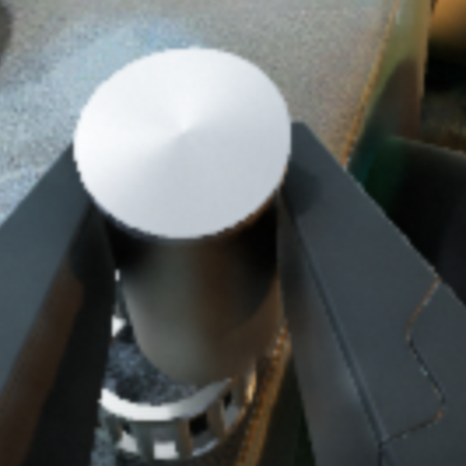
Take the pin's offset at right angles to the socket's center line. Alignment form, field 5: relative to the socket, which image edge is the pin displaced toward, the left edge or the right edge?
Right edge

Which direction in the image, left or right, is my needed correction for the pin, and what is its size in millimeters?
Left, 6.6 mm

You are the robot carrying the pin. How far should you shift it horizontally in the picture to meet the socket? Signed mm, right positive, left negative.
-6.6 mm

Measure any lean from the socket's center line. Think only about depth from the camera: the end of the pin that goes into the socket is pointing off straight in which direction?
Away from the camera
